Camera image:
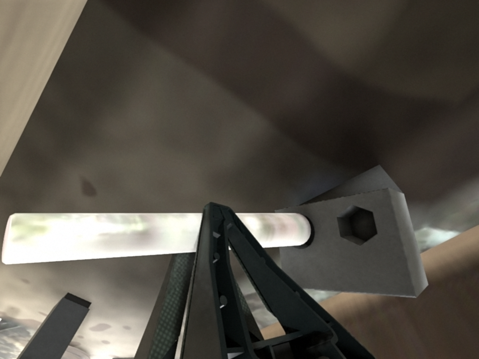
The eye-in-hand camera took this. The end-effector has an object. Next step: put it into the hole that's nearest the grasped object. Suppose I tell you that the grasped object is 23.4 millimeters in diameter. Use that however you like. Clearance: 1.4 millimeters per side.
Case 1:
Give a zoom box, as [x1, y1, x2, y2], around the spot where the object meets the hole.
[220, 170, 320, 270]
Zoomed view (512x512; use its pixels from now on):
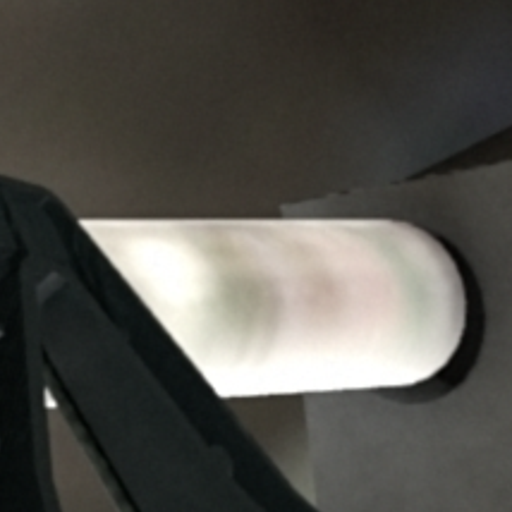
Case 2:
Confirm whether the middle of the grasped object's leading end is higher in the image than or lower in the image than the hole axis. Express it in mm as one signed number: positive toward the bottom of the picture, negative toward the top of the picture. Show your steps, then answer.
Leading end at (391, 301), hole at (403, 312)
Gap along the axis ≈ 2.5 mm
Pushed straight in, it lands at (400, 301)
Its miss has a component of 10.9 px toward the top of the picture
Scale that way ≈ 6.9 px/mm
Offset = 10.9 / 6.9 = 1.6 mm
Answer: -1.6
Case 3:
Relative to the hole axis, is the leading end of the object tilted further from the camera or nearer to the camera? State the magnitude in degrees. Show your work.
Leading end at (391, 301)
50 mm back along its center line: (185, 307)
If it were straight, that would be at (164, 306)
The difference has a component of 20.7 px nearer to the camera
At about 6.35 px/mm, that's 20.7 / 6.35 = 3.3 mm
Its back end leans asin(3.3 / 50) = 4° that way, so its leading end points further from the camera
Answer: 4° further
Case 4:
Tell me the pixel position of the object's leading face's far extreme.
(322, 303)
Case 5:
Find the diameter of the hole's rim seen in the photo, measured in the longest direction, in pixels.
184
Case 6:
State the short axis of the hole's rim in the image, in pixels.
155
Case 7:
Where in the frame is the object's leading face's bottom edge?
(398, 384)
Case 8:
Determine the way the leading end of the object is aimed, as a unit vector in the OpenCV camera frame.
[0.66, 0.14, 0.74]
